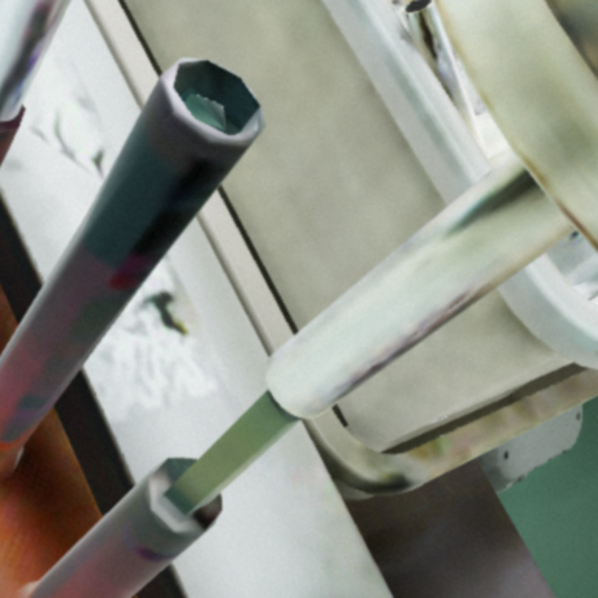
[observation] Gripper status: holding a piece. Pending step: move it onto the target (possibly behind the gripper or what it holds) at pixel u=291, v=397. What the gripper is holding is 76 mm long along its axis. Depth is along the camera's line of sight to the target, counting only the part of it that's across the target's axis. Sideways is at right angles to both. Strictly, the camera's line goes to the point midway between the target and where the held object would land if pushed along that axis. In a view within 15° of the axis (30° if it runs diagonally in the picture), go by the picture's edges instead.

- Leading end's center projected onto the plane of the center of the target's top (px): [278, 399]
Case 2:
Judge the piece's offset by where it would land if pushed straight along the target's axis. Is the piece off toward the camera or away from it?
toward
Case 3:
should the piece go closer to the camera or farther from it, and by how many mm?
farther from the camera, 2.5 mm
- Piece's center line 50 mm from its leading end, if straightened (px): [508, 201]
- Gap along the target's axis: 6.2 mm
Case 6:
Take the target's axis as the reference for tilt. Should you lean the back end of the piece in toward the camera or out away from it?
toward
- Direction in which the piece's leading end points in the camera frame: [-0.62, 0.51, 0.60]
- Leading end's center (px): [298, 383]
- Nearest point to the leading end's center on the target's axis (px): [311, 380]
